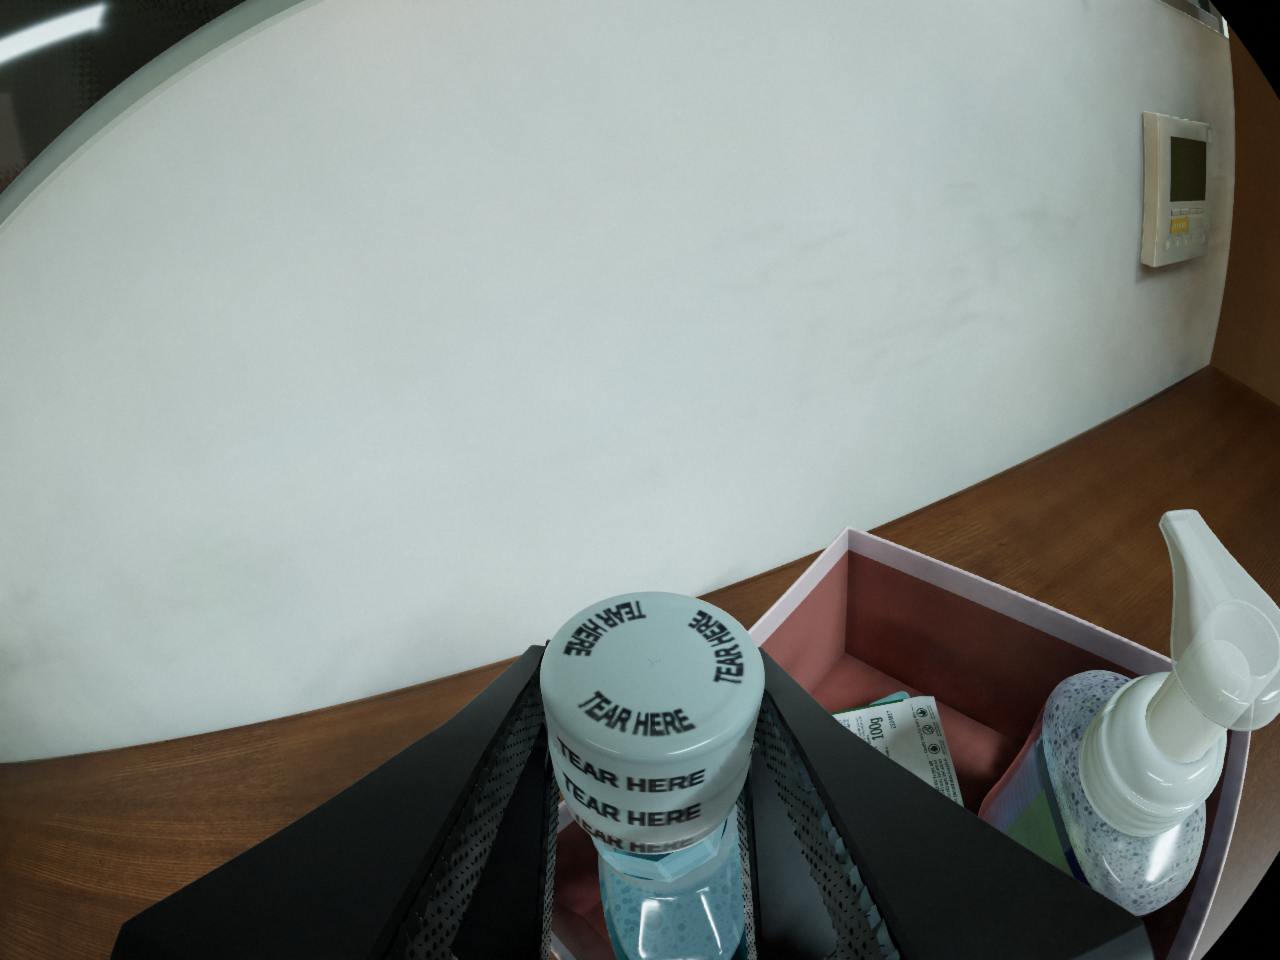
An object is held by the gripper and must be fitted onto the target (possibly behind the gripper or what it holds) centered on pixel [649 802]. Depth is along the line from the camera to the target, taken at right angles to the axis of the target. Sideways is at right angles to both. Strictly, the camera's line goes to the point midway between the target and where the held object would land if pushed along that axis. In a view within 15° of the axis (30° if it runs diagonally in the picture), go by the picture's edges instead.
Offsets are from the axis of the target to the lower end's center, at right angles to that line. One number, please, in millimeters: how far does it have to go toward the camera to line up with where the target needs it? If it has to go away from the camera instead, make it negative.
+2.7 mm

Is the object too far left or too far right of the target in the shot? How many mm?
Right, 2.5 mm

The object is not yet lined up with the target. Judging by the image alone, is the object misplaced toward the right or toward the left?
Toward the right

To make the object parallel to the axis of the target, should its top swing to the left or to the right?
Left
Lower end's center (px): (650, 776)
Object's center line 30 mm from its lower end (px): (652, 672)
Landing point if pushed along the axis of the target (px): (655, 785)
